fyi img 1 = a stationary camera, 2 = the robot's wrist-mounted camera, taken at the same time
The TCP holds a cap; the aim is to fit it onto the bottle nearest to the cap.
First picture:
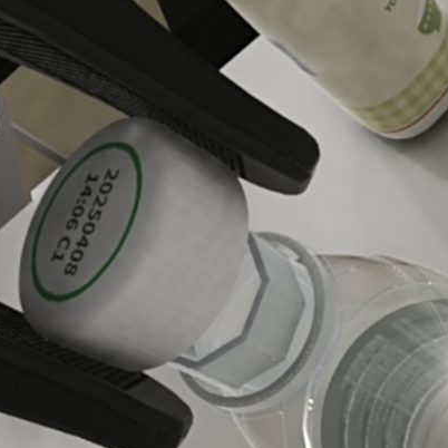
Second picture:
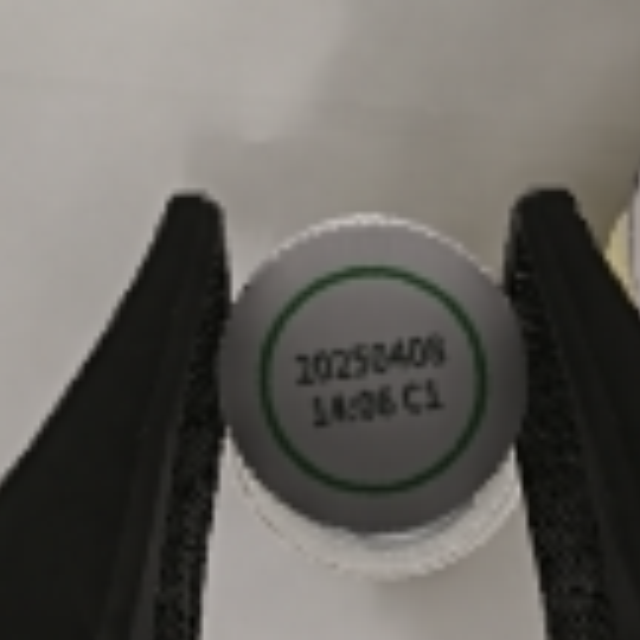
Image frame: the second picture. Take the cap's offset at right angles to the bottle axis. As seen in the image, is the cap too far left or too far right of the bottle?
Too far left

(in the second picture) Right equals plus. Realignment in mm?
1.4 mm

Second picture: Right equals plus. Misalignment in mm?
-1.4 mm

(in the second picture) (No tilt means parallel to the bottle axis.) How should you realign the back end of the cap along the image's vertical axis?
Tilt it up

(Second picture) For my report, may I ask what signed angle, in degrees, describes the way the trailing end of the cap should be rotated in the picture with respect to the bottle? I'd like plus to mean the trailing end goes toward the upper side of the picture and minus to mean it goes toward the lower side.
+9°

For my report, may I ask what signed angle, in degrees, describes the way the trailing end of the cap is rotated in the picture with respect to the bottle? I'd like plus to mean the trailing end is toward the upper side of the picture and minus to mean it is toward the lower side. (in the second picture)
-9°

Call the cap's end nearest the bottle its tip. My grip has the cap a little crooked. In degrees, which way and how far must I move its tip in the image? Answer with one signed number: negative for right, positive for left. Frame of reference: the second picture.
-2°

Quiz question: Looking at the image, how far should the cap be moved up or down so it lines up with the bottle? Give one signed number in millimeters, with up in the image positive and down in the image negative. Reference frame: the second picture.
-10.1 mm
